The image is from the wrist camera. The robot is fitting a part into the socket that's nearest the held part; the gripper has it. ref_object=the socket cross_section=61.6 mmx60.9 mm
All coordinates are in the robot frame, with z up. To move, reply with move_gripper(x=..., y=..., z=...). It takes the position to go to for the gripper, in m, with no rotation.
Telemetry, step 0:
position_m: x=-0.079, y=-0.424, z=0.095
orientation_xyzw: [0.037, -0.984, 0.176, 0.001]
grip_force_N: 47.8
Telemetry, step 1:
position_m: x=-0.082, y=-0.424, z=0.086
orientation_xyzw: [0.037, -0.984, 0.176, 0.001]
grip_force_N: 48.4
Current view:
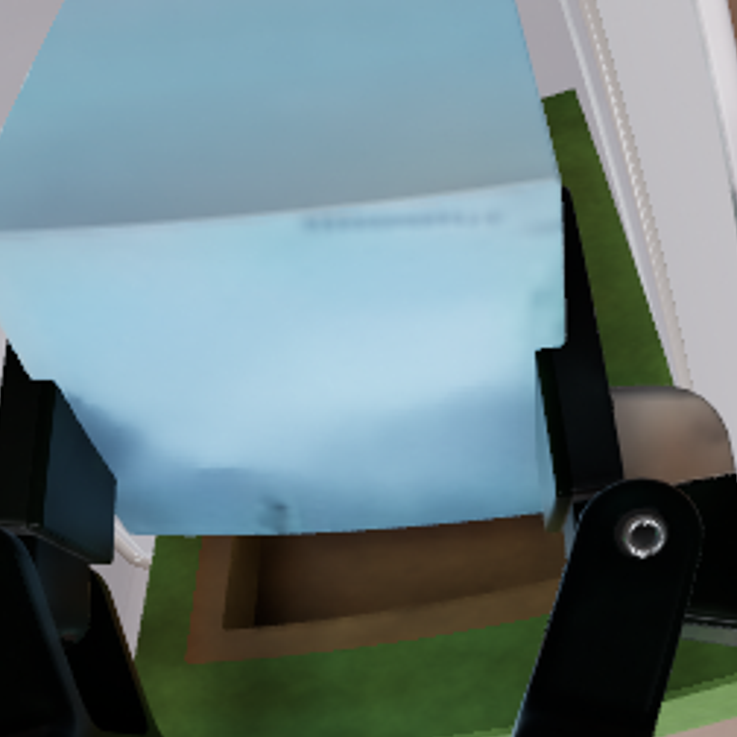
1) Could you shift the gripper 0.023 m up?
move_gripper(x=-0.082, y=-0.424, z=0.109)
